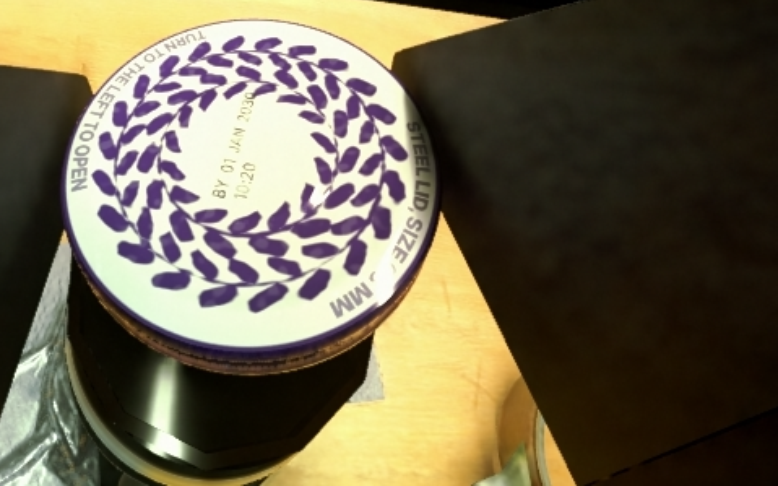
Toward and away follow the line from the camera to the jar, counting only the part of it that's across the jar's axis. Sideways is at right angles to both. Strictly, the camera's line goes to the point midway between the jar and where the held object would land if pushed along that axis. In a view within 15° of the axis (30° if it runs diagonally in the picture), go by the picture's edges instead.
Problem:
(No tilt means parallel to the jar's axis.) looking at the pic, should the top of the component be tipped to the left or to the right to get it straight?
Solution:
right
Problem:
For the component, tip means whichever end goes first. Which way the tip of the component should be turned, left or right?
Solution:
It should be turned to the left.
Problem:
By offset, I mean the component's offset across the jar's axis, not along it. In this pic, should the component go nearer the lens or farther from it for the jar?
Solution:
Nearer
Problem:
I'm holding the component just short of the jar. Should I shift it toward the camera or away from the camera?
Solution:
I should shift it toward the camera.
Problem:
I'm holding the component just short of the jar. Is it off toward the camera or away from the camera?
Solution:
It's off away from the camera.
